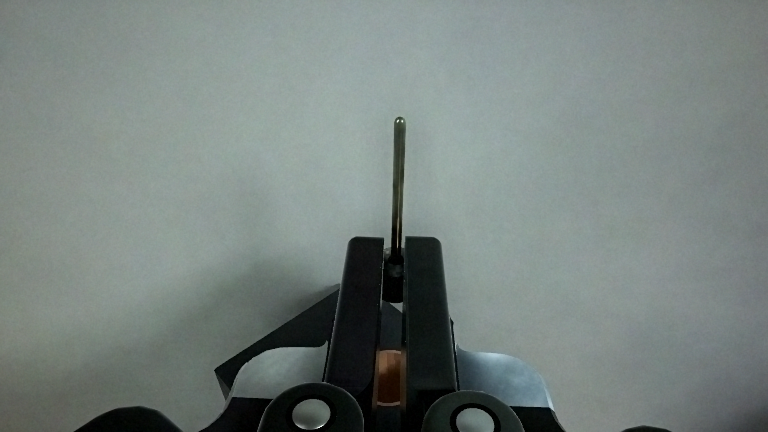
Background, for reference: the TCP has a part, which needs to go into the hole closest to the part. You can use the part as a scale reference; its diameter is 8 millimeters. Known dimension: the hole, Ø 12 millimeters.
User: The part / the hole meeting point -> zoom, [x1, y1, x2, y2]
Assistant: [270, 42, 660, 432]
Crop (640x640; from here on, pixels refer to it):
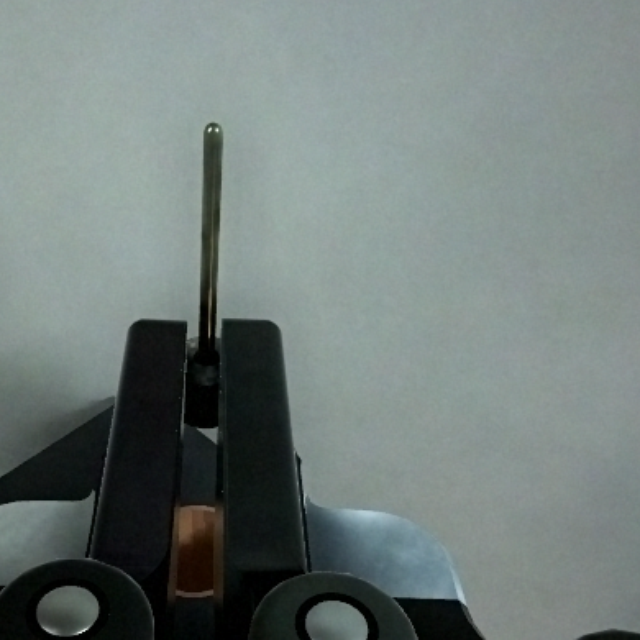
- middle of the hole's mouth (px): [195, 549]
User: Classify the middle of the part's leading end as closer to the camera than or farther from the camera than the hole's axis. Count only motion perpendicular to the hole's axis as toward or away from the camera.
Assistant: farther
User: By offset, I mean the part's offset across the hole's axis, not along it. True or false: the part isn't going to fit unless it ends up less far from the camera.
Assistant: True
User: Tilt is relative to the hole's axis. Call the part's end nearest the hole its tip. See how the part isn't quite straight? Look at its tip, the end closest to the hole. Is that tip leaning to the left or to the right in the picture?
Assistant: Left
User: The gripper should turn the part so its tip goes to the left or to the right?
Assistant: So the tip goes to the right.
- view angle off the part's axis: 40°
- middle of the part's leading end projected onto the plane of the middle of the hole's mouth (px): [209, 496]
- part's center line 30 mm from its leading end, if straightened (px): [194, 188]
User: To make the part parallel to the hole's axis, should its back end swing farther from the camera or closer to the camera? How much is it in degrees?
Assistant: farther, 5°
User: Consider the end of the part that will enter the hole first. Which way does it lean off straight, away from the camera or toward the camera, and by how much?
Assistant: Away from the camera, 5°
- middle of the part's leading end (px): [205, 404]
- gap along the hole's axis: 16.7 mm
